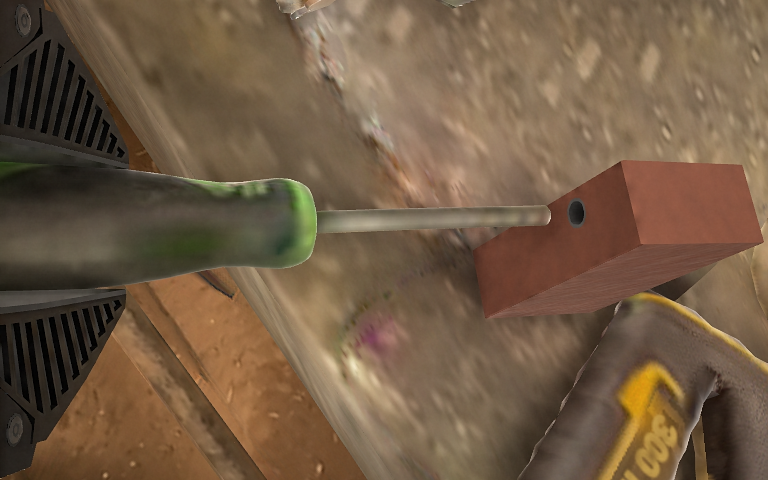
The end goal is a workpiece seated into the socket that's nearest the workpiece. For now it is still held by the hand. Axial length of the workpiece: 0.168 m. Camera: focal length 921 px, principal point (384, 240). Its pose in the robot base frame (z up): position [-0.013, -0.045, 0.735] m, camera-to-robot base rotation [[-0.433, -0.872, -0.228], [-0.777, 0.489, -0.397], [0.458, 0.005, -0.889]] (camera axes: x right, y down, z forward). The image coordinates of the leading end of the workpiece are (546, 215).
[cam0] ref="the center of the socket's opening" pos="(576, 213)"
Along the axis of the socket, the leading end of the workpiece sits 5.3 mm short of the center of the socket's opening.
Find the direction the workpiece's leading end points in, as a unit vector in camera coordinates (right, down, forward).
[0.92, -0.01, 0.39]
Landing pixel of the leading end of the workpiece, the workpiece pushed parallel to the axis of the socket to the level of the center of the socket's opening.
(562, 215)
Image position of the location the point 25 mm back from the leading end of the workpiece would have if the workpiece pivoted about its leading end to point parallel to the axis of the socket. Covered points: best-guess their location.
(470, 215)
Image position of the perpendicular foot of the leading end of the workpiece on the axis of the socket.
(560, 212)
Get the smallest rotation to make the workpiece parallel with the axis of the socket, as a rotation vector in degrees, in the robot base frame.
[4, -2, 0]
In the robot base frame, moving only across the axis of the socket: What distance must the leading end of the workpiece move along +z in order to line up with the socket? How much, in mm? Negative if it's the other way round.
6.1
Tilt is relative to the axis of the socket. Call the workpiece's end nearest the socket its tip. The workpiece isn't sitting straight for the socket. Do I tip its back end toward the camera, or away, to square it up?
Toward
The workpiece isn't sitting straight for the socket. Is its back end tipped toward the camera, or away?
Away
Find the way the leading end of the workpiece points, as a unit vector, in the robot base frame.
[-0.48, -0.88, 0.07]
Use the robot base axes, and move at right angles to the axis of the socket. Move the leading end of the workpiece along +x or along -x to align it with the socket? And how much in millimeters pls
+x, 0.5 mm
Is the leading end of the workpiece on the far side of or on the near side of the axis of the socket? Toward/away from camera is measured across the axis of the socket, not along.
Far side
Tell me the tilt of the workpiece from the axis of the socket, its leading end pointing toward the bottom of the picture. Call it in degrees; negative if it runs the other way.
0
